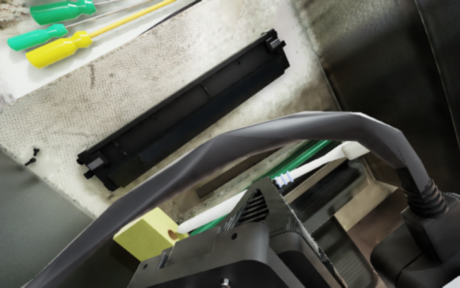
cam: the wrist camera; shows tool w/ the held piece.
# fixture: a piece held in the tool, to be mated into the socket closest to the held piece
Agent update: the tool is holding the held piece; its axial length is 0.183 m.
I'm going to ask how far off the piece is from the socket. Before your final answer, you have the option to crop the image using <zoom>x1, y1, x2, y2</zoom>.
<zoom>130, 188, 230, 288</zoom>
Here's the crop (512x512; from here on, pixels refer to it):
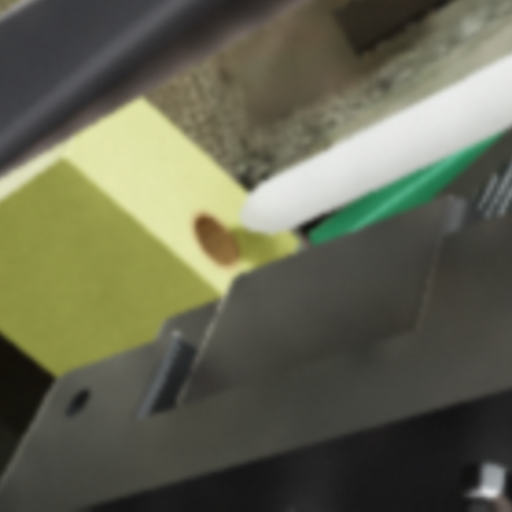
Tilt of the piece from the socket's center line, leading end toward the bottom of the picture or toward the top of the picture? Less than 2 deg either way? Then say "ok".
Up
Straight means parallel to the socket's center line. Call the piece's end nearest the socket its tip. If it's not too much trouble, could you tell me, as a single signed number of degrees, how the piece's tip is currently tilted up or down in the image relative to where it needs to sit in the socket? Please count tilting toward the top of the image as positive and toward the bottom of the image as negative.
+4°
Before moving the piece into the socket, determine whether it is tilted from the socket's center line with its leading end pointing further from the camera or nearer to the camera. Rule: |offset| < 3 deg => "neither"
neither
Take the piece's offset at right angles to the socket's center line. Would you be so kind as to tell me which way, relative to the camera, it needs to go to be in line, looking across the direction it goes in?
Toward the camera
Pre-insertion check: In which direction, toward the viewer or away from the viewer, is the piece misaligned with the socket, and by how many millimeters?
Away from the viewer, 2 mm
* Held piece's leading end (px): [246, 220]
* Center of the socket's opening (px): [215, 240]
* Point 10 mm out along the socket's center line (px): [252, 217]
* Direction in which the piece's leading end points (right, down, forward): [-0.80, 0.49, 0.34]
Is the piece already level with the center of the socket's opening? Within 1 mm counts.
No
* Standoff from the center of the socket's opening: 7 mm
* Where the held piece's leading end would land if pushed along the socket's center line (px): [220, 236]
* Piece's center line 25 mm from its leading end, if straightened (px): [343, 161]
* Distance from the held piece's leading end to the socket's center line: 2 mm
